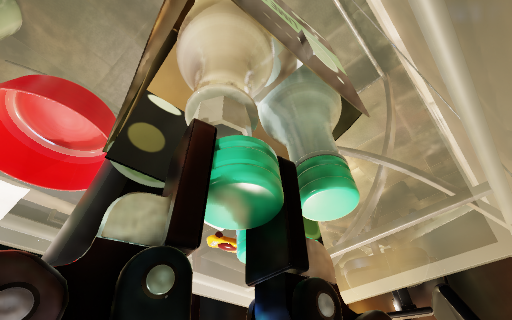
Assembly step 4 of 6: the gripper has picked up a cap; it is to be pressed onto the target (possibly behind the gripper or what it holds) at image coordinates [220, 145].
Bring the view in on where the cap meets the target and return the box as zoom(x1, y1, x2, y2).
zoom(140, 90, 290, 240)
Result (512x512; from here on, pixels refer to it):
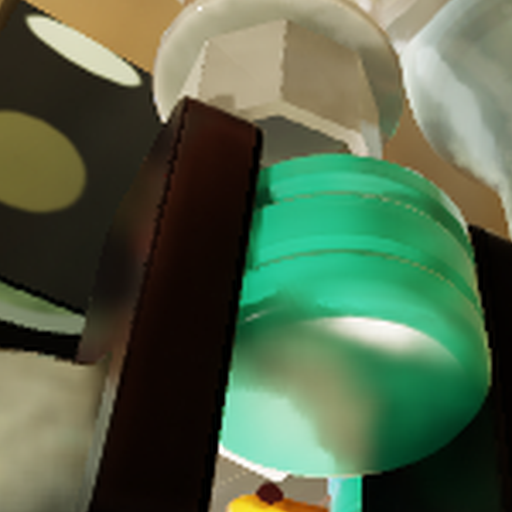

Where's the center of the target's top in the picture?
(274, 190)

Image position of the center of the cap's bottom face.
(335, 257)

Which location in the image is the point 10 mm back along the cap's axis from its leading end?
(337, 339)

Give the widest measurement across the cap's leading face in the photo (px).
273

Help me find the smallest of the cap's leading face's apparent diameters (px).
191

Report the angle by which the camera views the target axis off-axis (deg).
42

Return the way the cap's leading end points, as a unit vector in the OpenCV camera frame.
[-0.06, -0.70, 0.72]

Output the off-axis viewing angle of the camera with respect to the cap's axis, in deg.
45

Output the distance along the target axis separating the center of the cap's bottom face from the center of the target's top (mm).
3.8

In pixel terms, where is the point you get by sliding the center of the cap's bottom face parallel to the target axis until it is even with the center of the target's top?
(335, 229)

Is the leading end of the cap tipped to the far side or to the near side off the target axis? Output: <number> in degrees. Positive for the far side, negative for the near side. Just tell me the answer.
+1

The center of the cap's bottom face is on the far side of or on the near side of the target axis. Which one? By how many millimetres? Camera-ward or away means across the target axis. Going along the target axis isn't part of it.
4.7 mm to the far side

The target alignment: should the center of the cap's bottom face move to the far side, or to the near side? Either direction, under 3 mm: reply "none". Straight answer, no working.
Near side
